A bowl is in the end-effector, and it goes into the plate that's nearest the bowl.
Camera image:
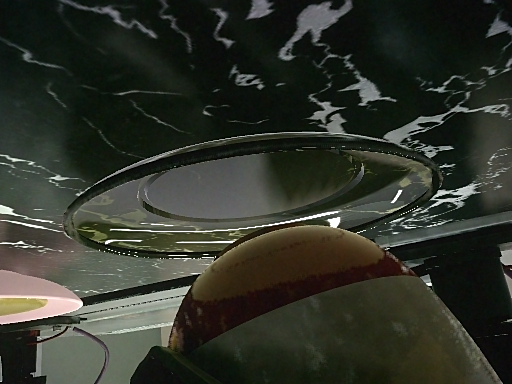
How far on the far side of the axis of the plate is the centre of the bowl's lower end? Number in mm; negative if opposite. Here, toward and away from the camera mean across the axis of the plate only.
-10.3

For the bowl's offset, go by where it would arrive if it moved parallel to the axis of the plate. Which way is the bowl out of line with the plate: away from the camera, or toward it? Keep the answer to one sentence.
It is out of line toward the camera.

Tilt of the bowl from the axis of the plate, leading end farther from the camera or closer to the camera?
farther
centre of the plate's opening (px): (256, 222)
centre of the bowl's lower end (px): (264, 252)
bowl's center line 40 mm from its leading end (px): (301, 349)
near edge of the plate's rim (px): (246, 155)
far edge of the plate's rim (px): (260, 252)
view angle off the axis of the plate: 75.8°
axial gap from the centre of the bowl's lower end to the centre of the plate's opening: 15.6 mm
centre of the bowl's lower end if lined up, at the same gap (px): (260, 257)
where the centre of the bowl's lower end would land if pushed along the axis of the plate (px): (259, 215)
